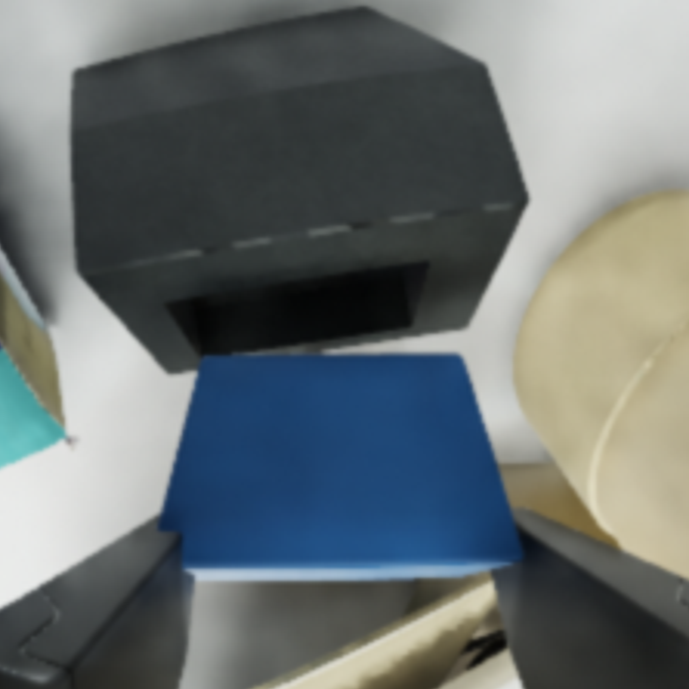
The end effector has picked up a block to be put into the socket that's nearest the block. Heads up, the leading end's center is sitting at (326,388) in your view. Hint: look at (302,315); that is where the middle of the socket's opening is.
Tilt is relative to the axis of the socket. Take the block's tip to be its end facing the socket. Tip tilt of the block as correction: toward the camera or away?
As correction, the tip should be tilted 4° toward the camera.
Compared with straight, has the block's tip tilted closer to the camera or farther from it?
Farther from the camera.
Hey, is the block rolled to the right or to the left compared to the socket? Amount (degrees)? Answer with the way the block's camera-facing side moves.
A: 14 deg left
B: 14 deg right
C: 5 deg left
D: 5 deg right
D
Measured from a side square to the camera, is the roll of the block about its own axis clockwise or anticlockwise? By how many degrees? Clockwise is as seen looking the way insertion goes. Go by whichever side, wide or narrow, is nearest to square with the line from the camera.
4 deg clockwise
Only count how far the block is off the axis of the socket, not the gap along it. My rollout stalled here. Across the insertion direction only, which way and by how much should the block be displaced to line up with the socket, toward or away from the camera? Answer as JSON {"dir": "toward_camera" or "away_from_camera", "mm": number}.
{"dir": "away_from_camera", "mm": 11}
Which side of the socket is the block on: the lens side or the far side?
the lens side
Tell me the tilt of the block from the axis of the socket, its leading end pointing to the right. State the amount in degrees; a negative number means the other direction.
7
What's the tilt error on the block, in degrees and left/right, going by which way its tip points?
7° right
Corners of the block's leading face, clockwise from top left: (198,353), (465,351), (422,414), (217,417)
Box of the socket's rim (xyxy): [162, 260, 430, 360]
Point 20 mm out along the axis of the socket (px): (319,427)
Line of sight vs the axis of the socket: 71 deg
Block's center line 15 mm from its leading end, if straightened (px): (340,483)
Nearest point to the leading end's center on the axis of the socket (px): (316,405)
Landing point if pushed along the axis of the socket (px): (310,291)
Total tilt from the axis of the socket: 8 deg
